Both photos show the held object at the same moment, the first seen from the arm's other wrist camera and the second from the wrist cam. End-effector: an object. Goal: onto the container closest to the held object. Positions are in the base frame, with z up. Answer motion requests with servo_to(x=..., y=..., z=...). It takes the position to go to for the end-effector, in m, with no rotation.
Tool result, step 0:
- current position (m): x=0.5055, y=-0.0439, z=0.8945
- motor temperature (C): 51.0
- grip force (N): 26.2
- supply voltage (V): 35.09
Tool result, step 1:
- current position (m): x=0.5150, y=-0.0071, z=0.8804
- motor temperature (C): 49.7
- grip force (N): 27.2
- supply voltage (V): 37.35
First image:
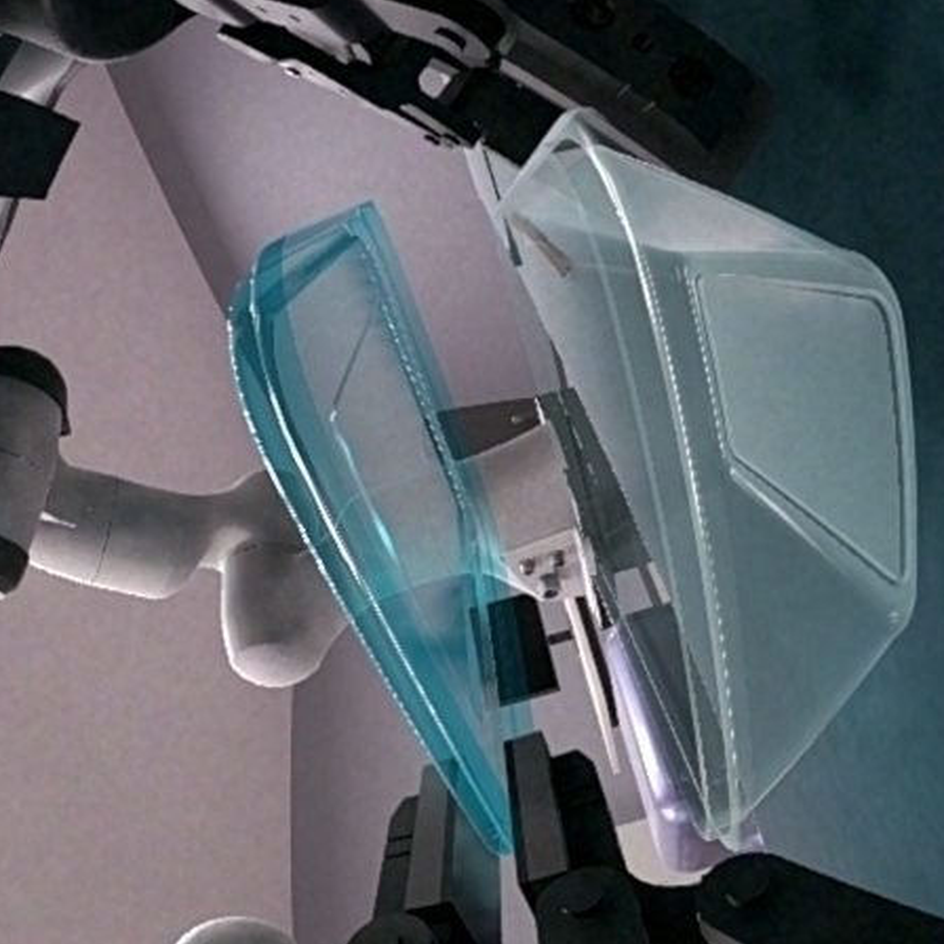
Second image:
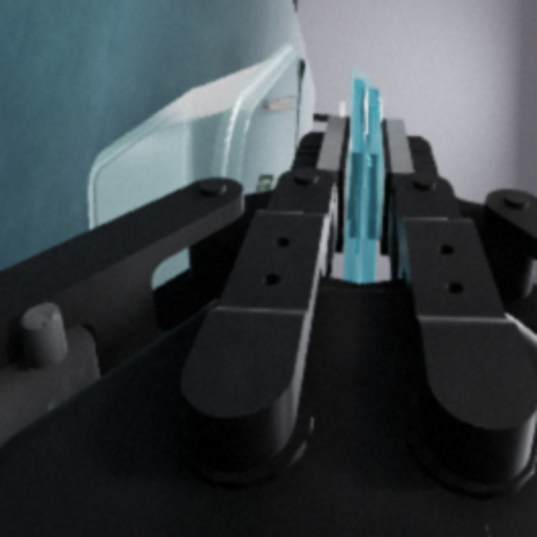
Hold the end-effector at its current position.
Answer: servo_to(x=0.5150, y=-0.0071, z=0.8804)

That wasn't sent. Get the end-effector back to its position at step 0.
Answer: servo_to(x=0.5055, y=-0.0439, z=0.8945)
